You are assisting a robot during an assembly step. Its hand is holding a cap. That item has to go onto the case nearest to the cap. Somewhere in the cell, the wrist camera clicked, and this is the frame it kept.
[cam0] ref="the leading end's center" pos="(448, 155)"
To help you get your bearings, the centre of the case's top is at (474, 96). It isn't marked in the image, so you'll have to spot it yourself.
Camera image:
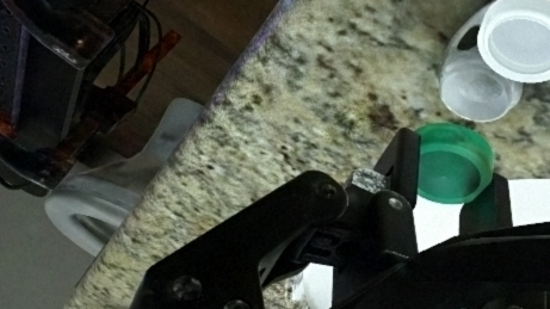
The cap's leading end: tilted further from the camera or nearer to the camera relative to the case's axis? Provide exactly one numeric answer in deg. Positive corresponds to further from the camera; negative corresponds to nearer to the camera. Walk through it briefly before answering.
Leading end at (448, 155)
10 mm back along its center line: (444, 177)
If it were straight, that would be at (440, 178)
The difference has a component of 1.6 px nearer to the camera
At about 1.8 px/mm, that's 1.6 / 1.8 = 0.9 mm
Its back end leans asin(0.9 / 10) = 5° that way, so its leading end points further from the camera
So: 5
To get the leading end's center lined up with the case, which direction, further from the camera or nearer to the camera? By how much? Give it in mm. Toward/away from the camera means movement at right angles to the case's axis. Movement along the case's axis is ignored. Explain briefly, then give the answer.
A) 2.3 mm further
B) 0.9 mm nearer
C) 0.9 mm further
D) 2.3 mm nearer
Leading end at (448, 155), case at (474, 96)
Gap along the axis ≈ 27.7 mm
Pushed straight on, it lands at (467, 98)
Its miss has a component of 4.3 px further from the camera
Scale that way ≈ 1.89 px/mm
Offset = 4.3 / 1.89 = 2.3 mm
So: D
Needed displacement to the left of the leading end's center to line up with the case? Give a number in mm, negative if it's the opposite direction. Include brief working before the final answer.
Leading end at (448, 155), case at (474, 96)
Gap along the axis ≈ 27.7 mm
Pushed straight on, it lands at (467, 98)
Its miss has a component of 5.5 px to the left
Scale that way ≈ 2.76 px/mm
Offset = 5.5 / 2.76 = 2.0 mm
So: -2.0
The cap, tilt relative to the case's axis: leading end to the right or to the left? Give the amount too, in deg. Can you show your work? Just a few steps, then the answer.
Leading end at (448, 155)
10 mm back along its center line: (444, 177)
If it were straight, that would be at (440, 178)
The difference has a component of 3.6 px to the right
At about 3.08 px/mm, that's 3.6 / 3.08 = 1.2 mm
Its back end leans asin(1.2 / 10) = 7° that way, so its leading end points to the left
So: Left, 7°
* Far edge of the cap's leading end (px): (439, 183)
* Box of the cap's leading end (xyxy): [403, 122, 494, 185]
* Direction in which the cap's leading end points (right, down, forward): [0.17, -0.67, 0.72]
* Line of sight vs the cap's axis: 47°
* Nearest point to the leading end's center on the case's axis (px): (455, 153)
